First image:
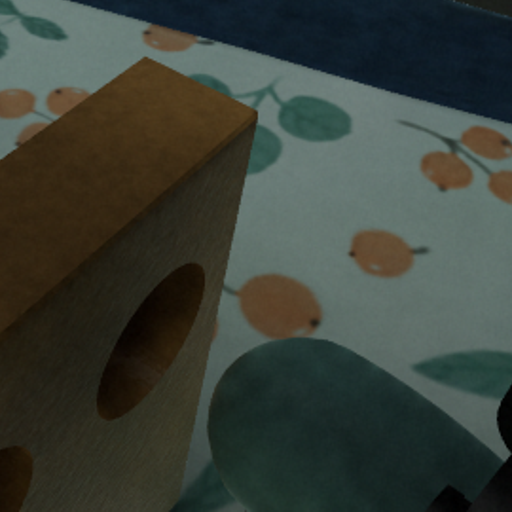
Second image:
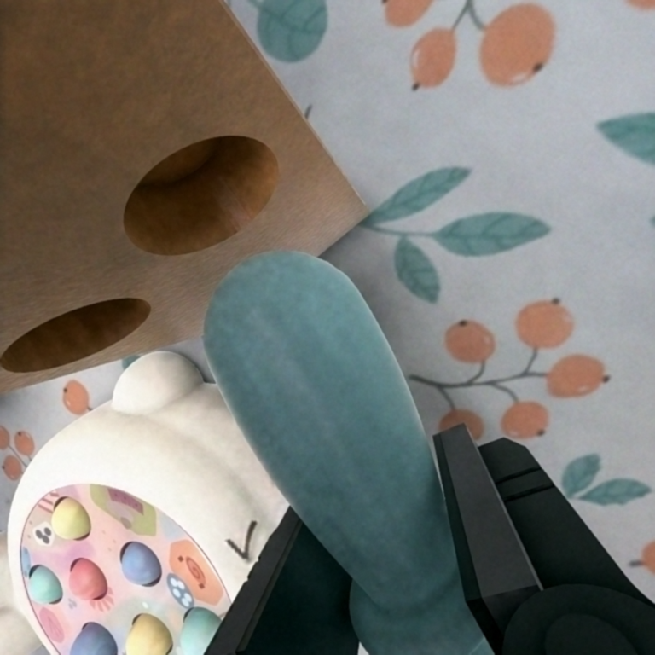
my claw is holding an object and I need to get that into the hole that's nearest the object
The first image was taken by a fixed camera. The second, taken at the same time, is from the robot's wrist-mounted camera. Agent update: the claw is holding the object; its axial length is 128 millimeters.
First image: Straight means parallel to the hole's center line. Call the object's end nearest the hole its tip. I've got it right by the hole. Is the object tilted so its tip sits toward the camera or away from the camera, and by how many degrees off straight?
Tip away from the camera, 6°
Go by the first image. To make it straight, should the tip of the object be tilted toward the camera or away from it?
The tip should be tilted 6° toward the camera.
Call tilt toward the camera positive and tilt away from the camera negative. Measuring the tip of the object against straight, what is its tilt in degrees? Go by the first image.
-6°
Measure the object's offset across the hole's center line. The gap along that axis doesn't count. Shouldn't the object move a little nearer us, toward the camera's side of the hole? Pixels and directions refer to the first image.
No
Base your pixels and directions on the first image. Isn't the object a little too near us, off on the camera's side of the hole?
Yes
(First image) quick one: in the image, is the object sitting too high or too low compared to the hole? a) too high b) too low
a
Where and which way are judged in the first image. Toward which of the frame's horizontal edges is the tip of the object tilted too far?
Toward the top edge
